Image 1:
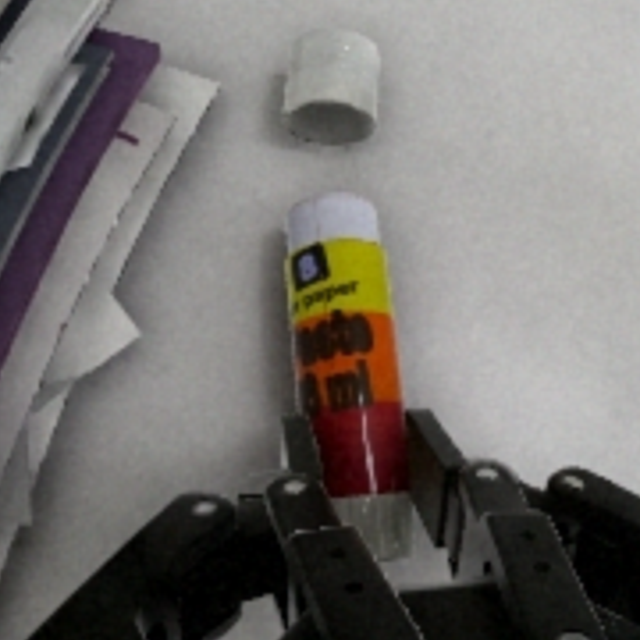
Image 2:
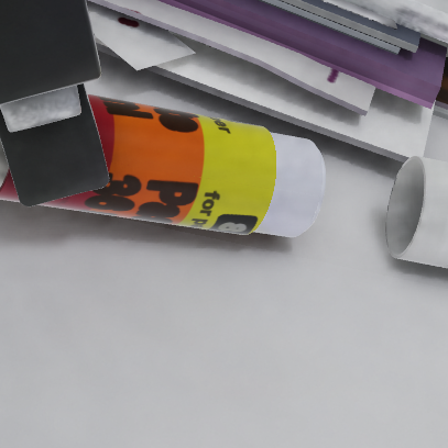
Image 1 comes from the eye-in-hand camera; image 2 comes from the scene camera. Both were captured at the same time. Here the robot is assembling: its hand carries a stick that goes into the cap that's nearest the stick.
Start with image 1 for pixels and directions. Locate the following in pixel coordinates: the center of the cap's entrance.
(329, 124)
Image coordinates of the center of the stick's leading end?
(329, 208)
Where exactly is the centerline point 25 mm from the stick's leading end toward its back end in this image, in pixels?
(338, 287)
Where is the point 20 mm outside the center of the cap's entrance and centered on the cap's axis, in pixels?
(325, 180)
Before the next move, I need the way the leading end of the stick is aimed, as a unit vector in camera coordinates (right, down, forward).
[-0.08, -0.99, 0.07]
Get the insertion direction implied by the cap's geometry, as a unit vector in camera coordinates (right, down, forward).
[0.09, -1.00, 0.01]
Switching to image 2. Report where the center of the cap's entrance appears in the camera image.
(404, 206)
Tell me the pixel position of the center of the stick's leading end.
(305, 189)
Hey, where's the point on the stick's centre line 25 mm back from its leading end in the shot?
(220, 175)
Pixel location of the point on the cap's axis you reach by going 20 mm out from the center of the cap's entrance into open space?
(337, 193)
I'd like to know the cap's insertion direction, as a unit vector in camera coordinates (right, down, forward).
[0.92, 0.18, 0.34]
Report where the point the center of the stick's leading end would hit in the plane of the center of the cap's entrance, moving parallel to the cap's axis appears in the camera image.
(406, 209)
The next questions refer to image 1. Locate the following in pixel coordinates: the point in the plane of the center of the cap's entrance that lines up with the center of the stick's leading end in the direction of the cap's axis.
(335, 124)
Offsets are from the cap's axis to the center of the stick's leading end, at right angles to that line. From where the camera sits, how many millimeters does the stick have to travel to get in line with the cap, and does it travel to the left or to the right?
2.0 mm, to the left
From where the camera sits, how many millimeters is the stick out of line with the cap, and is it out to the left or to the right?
2.0 mm, to the right
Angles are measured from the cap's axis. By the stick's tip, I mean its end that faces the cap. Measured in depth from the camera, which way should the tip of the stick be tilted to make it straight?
Toward the camera
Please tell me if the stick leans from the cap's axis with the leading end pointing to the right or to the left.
Left
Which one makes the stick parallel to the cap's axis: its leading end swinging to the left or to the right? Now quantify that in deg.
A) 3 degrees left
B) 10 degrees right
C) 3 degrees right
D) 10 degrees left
B
